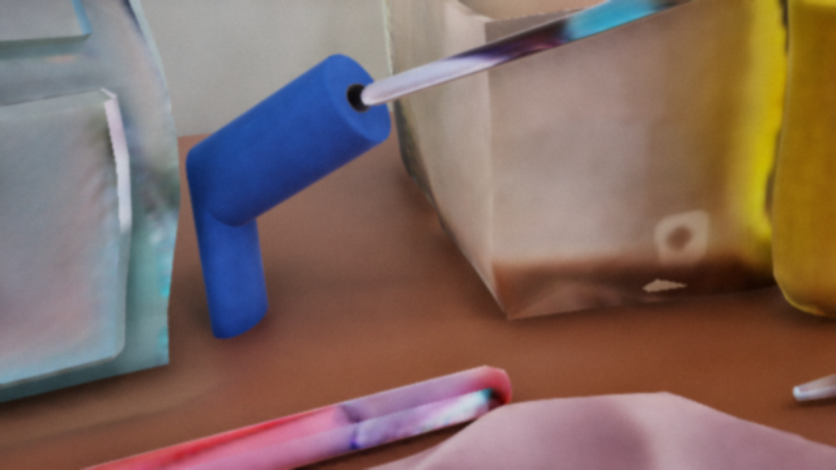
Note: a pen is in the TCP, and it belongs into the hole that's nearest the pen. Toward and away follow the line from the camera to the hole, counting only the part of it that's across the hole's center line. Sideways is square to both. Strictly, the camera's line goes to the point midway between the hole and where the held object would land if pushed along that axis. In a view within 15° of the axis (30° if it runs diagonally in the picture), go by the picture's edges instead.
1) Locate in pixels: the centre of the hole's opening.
(359, 97)

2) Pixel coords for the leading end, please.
(366, 96)

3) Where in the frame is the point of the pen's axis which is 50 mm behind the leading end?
(607, 12)

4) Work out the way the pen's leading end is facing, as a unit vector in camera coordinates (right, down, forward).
[-0.90, 0.27, 0.35]

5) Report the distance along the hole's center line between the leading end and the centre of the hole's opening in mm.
3.4 mm

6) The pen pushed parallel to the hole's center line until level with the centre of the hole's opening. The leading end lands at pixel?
(353, 105)

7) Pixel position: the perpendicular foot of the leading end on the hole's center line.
(372, 89)

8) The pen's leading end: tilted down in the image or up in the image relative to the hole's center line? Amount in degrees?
up, 12°

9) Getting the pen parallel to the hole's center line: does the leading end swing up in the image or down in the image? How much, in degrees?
down, 12°

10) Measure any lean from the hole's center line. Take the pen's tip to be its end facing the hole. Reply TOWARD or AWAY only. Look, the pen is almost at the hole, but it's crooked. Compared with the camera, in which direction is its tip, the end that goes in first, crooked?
TOWARD

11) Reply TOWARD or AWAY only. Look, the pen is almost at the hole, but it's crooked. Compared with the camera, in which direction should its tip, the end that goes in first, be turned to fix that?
AWAY

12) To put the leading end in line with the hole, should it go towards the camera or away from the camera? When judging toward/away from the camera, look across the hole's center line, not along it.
away

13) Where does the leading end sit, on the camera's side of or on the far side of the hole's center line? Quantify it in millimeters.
camera's side, 4.0 mm

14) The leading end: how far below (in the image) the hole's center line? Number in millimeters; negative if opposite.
0.6

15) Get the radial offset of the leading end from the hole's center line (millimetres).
4.1 mm
